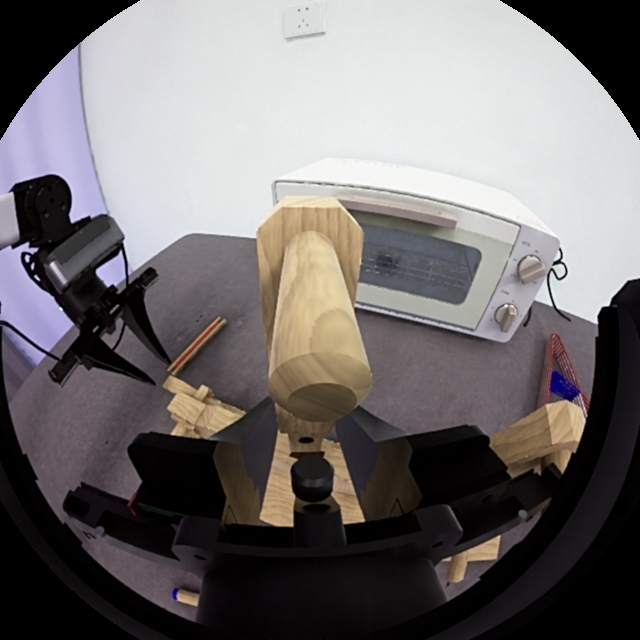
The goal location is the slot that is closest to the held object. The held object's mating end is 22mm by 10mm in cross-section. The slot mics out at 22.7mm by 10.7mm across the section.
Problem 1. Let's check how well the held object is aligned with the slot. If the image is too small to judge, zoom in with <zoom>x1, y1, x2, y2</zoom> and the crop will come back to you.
<zoom>250, 370, 360, 480</zoom>
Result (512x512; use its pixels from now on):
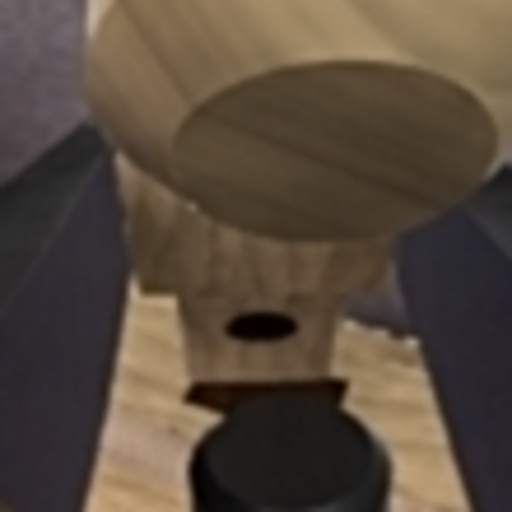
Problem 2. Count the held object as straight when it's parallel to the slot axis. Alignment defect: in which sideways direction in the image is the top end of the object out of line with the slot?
Right
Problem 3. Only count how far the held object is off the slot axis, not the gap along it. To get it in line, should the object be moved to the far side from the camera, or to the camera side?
To the camera side, 2.7 mm.
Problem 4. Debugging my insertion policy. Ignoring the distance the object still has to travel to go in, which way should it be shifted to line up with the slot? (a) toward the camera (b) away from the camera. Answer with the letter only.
a
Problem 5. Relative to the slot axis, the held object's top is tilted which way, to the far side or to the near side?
Far side
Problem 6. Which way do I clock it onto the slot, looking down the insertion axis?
Clockwise
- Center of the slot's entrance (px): (265, 392)
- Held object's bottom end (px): (260, 353)
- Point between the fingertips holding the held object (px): (260, 144)
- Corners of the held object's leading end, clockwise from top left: (186, 324), (332, 322), (336, 380), (185, 383)
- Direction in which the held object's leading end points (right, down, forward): [-0.05, 0.80, 0.60]
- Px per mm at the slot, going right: 6.4
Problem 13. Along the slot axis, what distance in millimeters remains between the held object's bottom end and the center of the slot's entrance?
Unclear at this size: roughly 10 to 30 mm. A closer look would settle it.
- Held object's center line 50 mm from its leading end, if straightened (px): (233, 221)
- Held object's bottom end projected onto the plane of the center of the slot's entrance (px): (265, 376)
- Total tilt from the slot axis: 8 degrees
